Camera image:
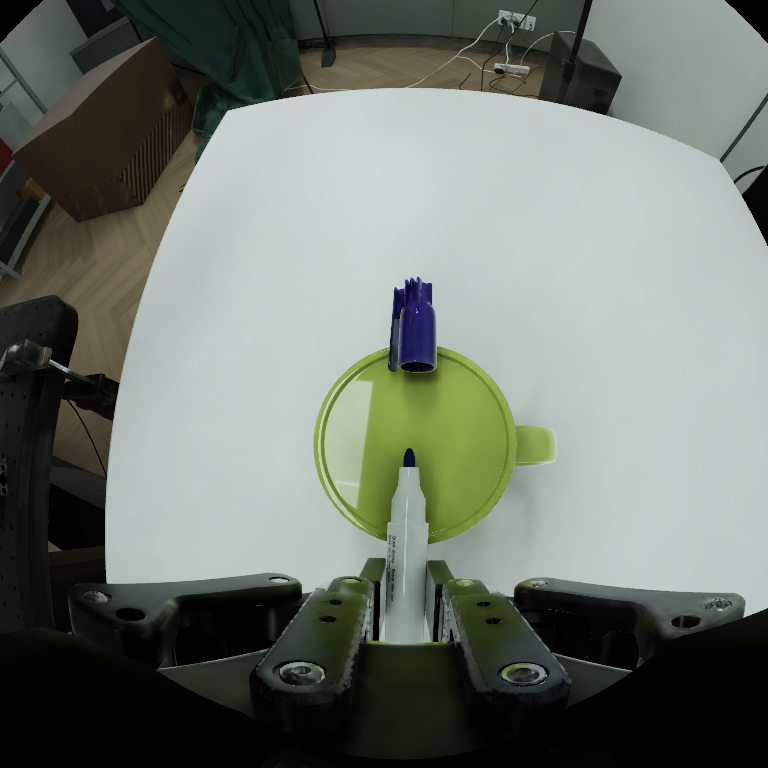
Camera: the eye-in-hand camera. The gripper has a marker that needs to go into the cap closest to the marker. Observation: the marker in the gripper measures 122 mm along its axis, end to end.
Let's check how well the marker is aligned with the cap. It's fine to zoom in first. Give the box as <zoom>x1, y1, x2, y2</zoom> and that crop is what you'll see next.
<zoom>270, 290, 500, 520</zoom>
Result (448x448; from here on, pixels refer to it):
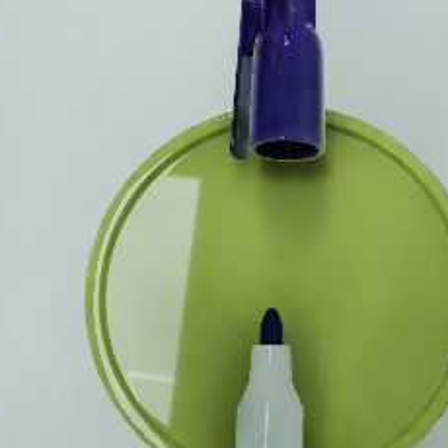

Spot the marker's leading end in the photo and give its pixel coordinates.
(271, 307)

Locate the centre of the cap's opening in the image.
(286, 150)

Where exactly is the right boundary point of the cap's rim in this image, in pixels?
(319, 151)

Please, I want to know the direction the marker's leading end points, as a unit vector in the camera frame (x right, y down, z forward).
[0.03, -0.96, 0.28]

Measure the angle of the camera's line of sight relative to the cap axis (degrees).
72.1 degrees

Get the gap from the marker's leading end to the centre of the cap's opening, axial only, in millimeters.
31.6 mm

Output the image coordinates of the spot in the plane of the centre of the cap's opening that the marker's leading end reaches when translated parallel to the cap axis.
(277, 150)

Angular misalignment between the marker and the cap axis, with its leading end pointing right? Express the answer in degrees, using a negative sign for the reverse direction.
-1.7
